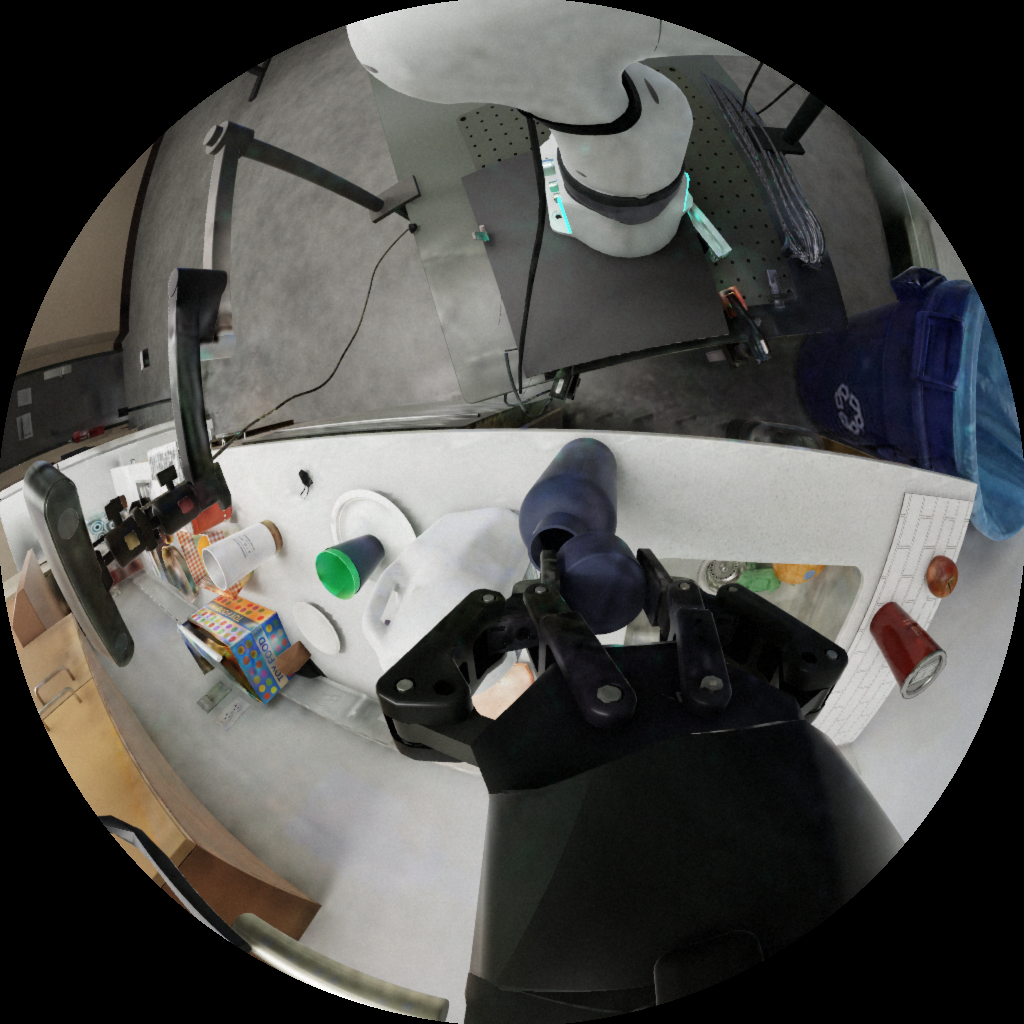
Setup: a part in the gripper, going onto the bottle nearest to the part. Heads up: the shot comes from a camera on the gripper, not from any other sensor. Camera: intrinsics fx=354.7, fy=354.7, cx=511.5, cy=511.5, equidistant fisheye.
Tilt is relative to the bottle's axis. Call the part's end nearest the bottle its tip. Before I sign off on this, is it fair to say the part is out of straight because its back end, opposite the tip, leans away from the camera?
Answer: No

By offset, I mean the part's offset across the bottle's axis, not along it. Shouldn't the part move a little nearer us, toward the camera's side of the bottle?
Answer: No

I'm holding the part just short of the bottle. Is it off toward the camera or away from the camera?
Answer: It's off toward the camera.

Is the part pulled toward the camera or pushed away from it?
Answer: pulled

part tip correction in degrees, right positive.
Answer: 12

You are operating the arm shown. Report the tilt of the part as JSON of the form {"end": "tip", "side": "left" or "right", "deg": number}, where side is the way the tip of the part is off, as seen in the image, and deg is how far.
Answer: {"end": "tip", "side": "left", "deg": 12}

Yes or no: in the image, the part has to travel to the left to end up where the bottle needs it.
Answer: Yes
